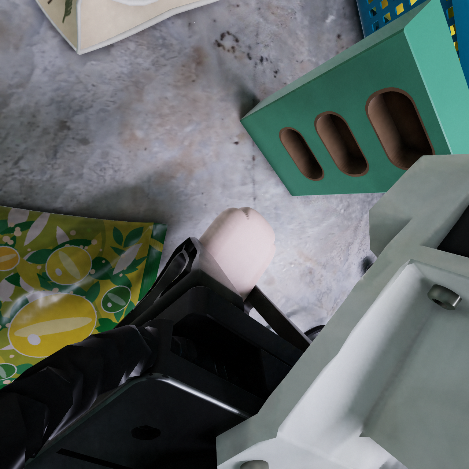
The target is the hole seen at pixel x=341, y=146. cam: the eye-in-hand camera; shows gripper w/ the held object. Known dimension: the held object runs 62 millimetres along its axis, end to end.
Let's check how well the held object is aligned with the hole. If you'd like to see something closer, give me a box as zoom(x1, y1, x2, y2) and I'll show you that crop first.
zoom(180, 50, 390, 260)
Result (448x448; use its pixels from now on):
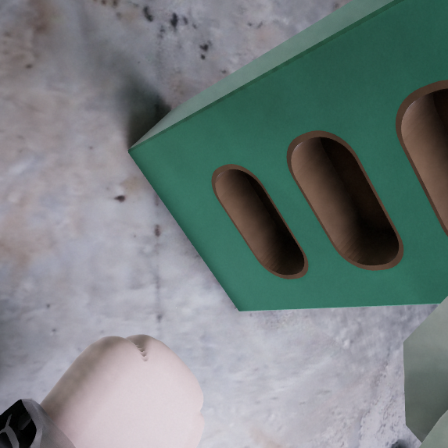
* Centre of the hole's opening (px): (344, 205)
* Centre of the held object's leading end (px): (172, 356)
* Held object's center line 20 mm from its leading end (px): (130, 413)
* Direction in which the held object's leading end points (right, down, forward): [0.58, -0.77, 0.27]
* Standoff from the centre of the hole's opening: 61.2 mm
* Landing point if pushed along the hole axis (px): (302, 216)
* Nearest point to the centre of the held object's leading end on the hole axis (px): (205, 357)
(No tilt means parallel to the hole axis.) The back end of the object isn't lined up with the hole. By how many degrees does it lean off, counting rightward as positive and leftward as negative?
+6°
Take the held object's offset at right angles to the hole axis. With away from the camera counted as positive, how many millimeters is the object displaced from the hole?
14.9 mm
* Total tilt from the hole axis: 6 degrees
